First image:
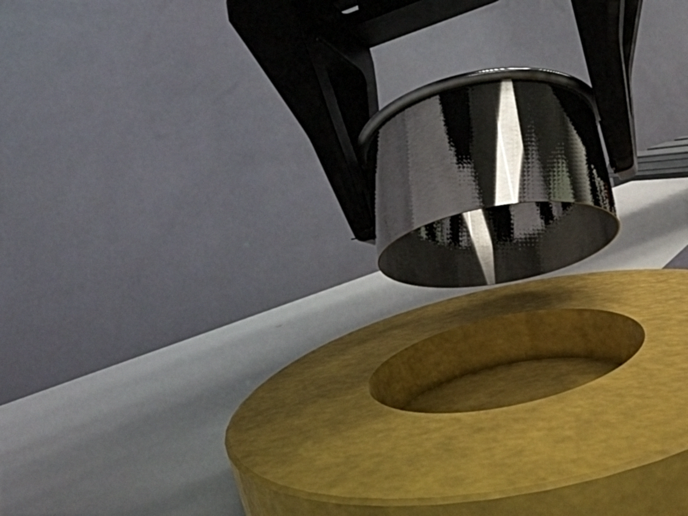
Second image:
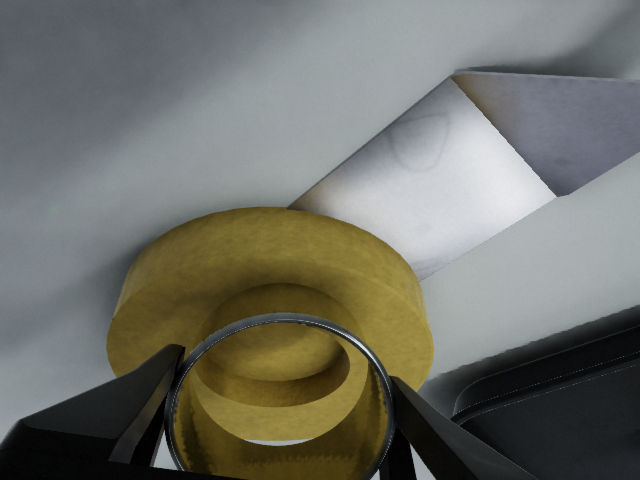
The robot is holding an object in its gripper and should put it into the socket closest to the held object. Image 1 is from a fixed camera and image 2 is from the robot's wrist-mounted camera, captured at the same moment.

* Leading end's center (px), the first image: [496, 250]
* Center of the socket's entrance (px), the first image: [501, 354]
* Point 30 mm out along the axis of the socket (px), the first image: [472, 235]
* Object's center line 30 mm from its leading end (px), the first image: [479, 152]
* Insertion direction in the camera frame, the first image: [0.25, 0.95, 0.16]
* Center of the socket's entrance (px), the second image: [272, 368]
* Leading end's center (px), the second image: [280, 367]
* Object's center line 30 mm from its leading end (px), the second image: [282, 413]
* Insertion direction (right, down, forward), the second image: [-0.02, -0.69, 0.72]
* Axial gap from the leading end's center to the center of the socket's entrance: 19 mm
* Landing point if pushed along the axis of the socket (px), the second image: [282, 325]
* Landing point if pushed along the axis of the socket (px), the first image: [512, 316]
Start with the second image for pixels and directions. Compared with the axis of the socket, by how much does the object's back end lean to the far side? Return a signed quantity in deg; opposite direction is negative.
-30
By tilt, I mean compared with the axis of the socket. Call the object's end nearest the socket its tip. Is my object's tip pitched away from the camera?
Yes.
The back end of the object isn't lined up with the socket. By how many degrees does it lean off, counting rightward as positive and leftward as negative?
+2°
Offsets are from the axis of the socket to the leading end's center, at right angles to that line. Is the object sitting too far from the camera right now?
No
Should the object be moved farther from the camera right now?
Yes
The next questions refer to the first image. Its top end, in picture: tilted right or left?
right
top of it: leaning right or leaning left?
right
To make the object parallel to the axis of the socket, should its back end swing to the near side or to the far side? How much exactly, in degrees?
Near side, 30°
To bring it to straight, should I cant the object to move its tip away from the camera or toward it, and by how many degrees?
Tip away from the camera, 30°
